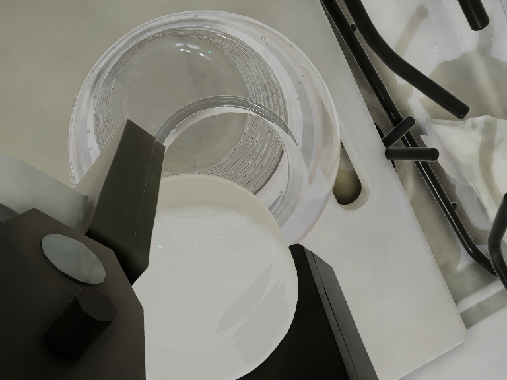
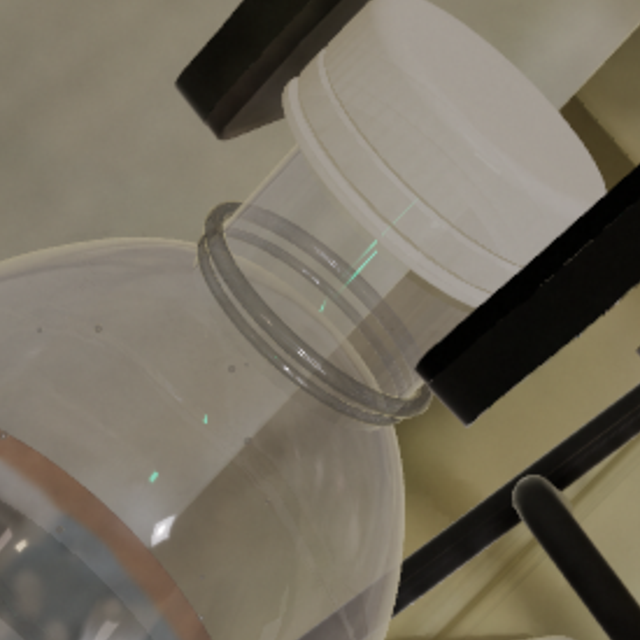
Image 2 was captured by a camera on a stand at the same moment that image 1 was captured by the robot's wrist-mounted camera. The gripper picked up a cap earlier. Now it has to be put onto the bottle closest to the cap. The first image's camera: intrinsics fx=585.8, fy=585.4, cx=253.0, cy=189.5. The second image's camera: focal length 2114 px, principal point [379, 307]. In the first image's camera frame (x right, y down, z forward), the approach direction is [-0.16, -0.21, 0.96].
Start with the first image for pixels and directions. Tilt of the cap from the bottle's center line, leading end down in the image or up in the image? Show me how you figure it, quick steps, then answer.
Leading end at [191, 265]
10 mm back along its center line: [195, 293]
If it were straight, that would be at [196, 289]
The difference has a component of 4.0 px down in the image
At about 6.97 px/mm, that's 4.0 / 6.97 = 0.6 mm
Its back end leans asin(0.6 / 10) = 3° that way, so its leading end points up in the image
=> up

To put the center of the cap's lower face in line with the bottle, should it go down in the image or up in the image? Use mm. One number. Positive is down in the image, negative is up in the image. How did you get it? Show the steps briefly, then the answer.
Leading end at [191, 265], bottle at [224, 178]
Gap along the axis ≈ 16.3 mm
Pushed straight on, it lands at [186, 234]
Its miss has a component of 54.8 px down in the image
Scale that way ≈ 5.48 px/mm
Offset = 54.8 / 5.48 = 10.0 mm
=> -10.0

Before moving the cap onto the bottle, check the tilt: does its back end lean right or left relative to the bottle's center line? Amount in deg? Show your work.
Leading end at [191, 265]
10 mm back along its center line: [195, 293]
If it were straight, that would be at [196, 289]
The difference has a component of 0.2 px left
At about 7.45 px/mm, that's 0.2 / 7.45 = 0.0 mm
Its back end leans asin(0.0 / 10) = 0° that way
=> 0 degrees

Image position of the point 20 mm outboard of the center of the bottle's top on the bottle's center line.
[240, 204]

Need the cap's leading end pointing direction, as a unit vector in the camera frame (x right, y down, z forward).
[-0.16, -0.27, 0.95]

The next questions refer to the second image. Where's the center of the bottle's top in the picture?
[325, 299]

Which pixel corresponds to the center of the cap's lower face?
[404, 194]

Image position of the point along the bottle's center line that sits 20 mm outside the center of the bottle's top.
[462, 151]

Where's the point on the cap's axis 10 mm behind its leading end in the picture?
[480, 116]

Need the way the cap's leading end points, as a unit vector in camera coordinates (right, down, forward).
[-0.66, 0.66, 0.35]

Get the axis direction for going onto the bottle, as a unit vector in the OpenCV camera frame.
[-0.65, 0.70, 0.30]

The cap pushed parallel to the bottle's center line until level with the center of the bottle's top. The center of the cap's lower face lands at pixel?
[287, 321]
